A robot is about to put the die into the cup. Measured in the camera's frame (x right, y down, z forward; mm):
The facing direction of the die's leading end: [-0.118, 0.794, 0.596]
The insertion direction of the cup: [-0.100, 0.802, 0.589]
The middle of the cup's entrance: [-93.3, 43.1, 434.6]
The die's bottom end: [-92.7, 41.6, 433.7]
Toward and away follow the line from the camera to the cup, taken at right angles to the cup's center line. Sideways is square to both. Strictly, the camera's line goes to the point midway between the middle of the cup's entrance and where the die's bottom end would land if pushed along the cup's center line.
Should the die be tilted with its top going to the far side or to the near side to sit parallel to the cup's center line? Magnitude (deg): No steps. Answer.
far side, 1°
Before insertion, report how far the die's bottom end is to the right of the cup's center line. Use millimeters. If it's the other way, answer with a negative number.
0.5
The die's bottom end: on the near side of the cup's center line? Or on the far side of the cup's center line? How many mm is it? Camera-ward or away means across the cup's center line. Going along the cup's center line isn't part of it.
far side, 0.1 mm
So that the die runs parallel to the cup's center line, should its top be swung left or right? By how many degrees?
left, 1°
